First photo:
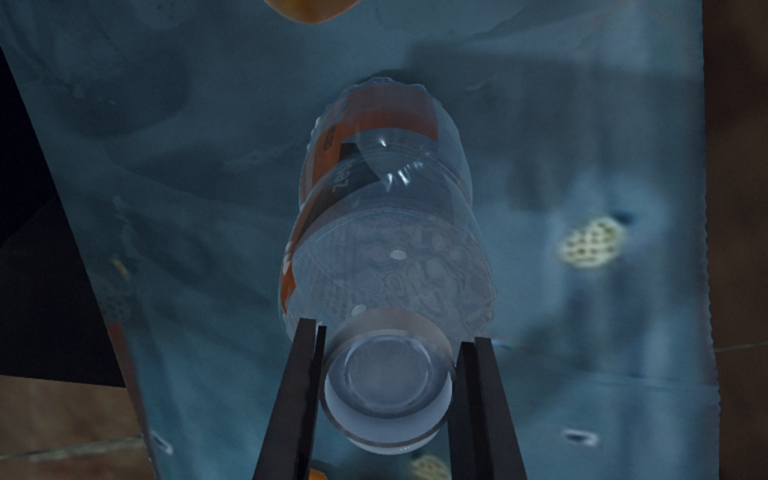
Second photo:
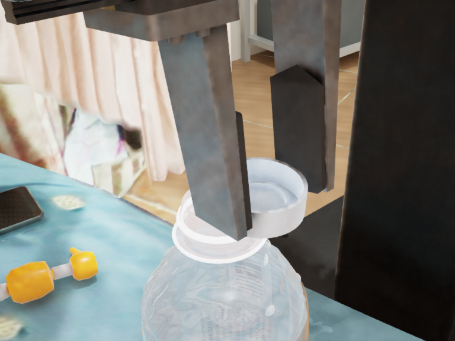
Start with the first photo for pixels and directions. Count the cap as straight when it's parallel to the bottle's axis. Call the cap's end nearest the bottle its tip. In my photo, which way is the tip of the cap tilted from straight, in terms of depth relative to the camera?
Away from the camera

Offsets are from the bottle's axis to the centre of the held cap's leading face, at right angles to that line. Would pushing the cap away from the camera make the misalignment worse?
No
